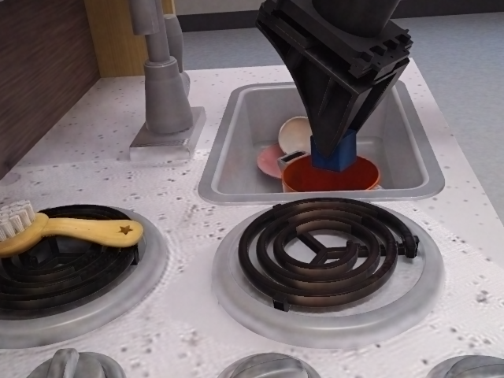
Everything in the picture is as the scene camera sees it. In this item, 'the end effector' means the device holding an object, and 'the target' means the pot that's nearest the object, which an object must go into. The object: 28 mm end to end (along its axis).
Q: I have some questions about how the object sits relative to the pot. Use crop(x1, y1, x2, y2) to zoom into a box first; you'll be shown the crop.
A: crop(250, 80, 420, 250)
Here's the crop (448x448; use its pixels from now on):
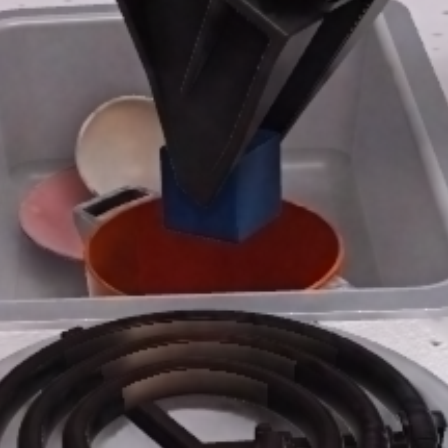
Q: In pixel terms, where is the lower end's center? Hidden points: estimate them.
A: (222, 222)
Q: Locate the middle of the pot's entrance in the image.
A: (212, 246)
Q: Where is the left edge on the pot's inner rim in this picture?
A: (88, 248)
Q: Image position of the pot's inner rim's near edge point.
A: (212, 309)
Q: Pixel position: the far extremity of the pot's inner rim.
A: (211, 191)
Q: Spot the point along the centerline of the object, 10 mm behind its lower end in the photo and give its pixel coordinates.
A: (221, 193)
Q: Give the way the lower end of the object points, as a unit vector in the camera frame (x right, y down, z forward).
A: [0.09, 0.90, 0.43]
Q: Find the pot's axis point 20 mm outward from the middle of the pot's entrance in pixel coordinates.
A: (211, 190)
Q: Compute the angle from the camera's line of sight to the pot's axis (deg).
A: 62
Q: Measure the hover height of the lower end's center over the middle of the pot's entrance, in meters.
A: 0.0110
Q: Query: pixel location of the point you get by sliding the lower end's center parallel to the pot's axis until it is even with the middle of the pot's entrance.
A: (223, 252)
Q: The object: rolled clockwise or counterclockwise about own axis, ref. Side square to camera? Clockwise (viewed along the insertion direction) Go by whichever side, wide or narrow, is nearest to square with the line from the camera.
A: Clockwise
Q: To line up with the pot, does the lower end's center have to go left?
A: Yes
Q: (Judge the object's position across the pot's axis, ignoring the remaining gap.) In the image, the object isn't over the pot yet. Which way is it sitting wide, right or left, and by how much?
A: Right, 3.5 mm
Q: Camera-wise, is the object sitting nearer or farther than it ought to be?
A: nearer
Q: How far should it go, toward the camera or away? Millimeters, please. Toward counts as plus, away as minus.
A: -4.8 mm
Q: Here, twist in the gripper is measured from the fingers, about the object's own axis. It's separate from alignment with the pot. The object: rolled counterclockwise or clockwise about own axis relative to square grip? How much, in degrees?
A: 0°
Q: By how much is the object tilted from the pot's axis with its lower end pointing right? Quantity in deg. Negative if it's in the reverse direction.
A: 1
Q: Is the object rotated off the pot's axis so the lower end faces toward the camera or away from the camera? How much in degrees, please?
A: 4° toward
